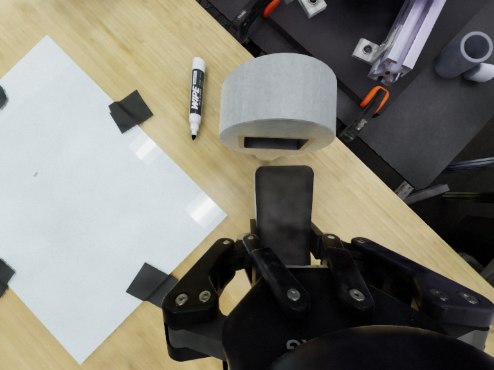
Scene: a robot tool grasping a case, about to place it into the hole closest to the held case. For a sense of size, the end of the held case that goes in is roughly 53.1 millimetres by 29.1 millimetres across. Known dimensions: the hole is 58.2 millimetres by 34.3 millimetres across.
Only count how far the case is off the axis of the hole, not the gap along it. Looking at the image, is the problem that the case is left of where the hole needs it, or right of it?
It's right of it.

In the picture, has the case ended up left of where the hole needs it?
No

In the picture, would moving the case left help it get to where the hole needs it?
Yes

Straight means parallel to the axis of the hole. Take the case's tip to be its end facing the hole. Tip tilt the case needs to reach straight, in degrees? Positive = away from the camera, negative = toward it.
+7.6°

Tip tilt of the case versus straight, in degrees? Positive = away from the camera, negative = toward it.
-7.6°

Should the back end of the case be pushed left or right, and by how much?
Left, 2.2°

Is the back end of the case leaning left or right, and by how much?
Right, 2.2°
